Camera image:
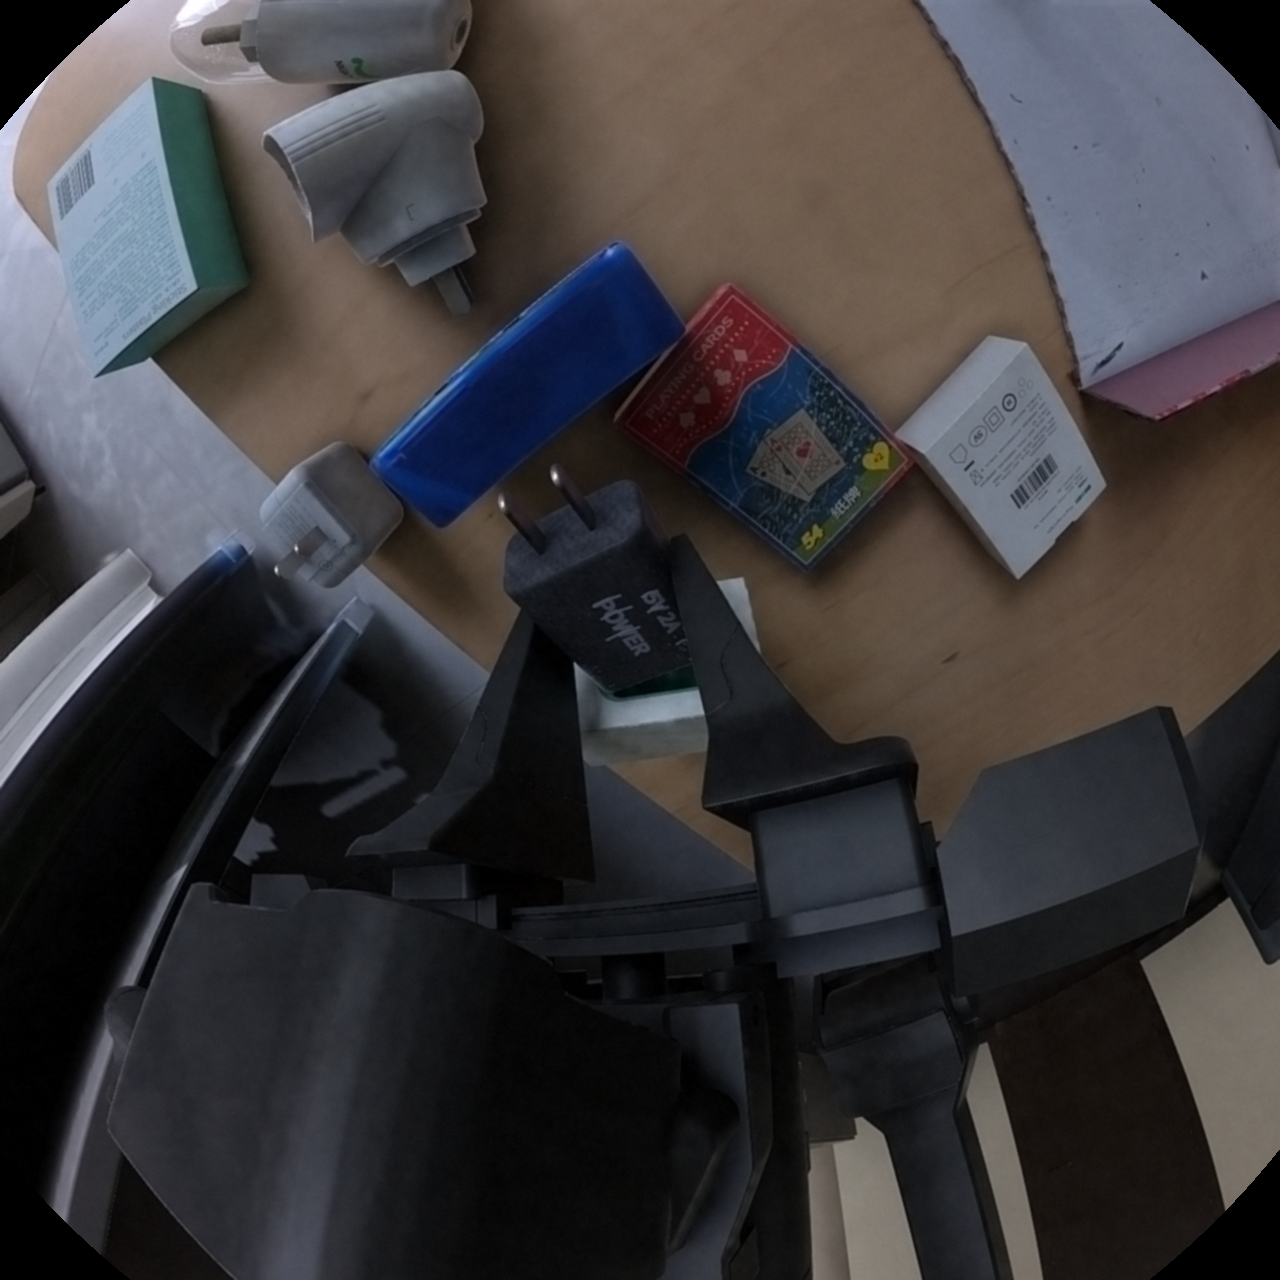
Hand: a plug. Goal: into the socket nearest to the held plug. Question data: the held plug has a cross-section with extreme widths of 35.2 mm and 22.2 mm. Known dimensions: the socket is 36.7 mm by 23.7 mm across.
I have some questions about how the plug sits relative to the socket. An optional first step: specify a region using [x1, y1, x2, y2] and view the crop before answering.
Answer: [440, 440, 800, 800]
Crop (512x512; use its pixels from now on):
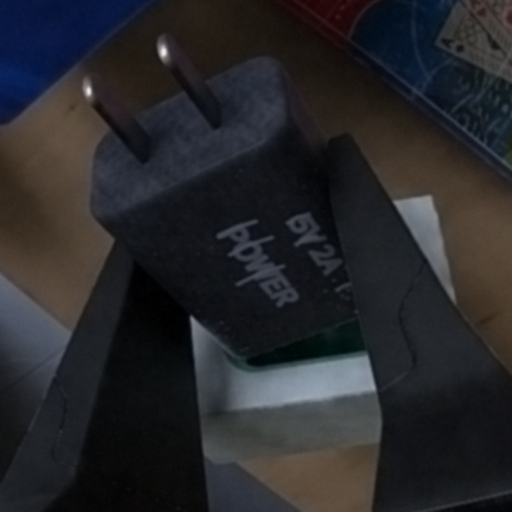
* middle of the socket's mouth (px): (318, 302)
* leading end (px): (306, 292)
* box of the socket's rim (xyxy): [227, 240, 414, 366]
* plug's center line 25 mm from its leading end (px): (244, 212)
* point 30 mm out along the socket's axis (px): (296, 227)
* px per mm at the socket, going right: 5.0
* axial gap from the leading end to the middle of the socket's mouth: 7 mm
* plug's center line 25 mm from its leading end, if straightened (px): (285, 226)
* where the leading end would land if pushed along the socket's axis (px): (311, 307)

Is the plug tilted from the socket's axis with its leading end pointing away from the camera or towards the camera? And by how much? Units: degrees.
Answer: 14.3° towards

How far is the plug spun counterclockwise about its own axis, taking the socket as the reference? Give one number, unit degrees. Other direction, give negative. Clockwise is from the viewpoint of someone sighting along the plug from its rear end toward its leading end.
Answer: 4.1

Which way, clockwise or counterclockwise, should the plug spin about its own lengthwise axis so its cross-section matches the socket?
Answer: clockwise

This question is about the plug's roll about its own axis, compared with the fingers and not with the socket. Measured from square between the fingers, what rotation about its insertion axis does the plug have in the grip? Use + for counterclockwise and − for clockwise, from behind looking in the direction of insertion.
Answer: 5.0°

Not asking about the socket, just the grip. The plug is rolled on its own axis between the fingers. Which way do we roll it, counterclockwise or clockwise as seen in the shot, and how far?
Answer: Clockwise, 5.0°

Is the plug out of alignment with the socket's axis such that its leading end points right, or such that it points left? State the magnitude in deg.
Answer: 13.9° right

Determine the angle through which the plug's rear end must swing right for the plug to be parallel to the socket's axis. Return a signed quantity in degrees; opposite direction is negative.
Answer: 13.9

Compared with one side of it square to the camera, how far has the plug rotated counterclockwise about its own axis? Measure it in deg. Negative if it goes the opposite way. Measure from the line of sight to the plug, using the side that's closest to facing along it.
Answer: -22.6
